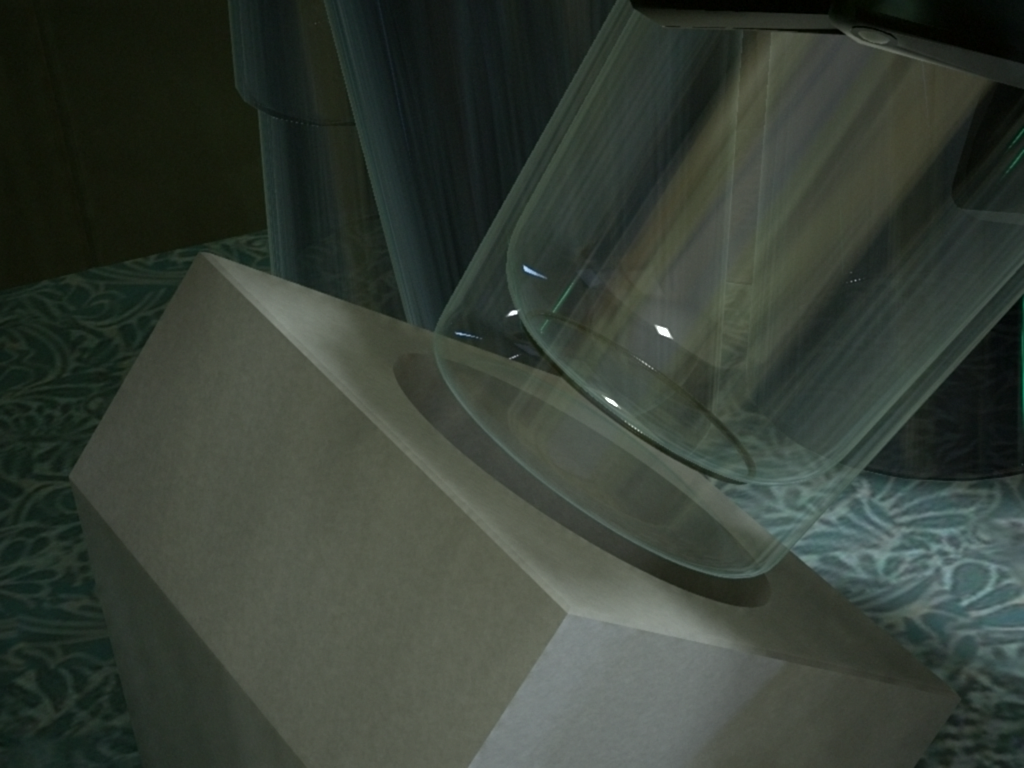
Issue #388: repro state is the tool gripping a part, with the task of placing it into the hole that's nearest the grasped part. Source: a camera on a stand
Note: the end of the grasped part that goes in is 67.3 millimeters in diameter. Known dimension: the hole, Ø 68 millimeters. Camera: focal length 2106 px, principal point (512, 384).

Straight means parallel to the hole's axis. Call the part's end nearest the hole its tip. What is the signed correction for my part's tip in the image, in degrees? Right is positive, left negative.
3°

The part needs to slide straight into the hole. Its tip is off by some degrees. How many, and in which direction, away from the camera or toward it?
3 degrees, away from the camera.

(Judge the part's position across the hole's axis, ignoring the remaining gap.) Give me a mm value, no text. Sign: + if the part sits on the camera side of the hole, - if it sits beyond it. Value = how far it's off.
-1.8
